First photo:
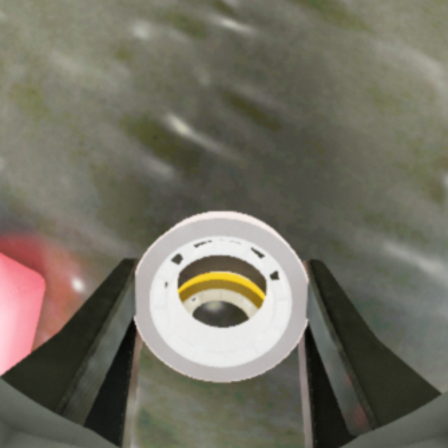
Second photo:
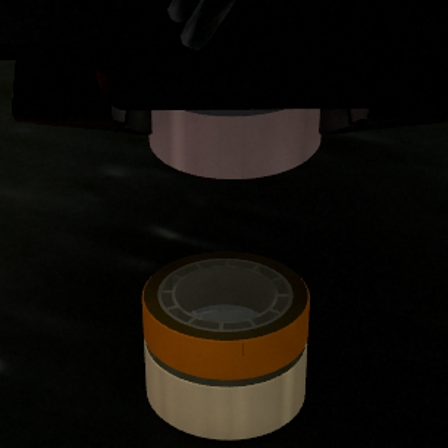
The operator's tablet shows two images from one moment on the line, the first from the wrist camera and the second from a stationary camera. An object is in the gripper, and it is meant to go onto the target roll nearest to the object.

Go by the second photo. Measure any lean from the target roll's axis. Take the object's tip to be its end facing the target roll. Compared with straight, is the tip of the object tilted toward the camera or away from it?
The tip is tilted 2° away from the camera.
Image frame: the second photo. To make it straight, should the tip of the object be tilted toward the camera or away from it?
The tip should be tilted 2° toward the camera.
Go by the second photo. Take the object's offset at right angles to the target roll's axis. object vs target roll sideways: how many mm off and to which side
2.3 mm, right
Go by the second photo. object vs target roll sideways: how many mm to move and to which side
2.3 mm, left
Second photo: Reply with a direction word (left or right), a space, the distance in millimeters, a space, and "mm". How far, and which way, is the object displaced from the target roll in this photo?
right 2.3 mm
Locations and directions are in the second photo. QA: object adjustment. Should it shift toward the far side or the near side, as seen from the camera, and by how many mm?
Near side, 25.6 mm
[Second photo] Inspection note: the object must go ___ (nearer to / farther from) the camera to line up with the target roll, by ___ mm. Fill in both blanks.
Nearer to, 25.6 mm
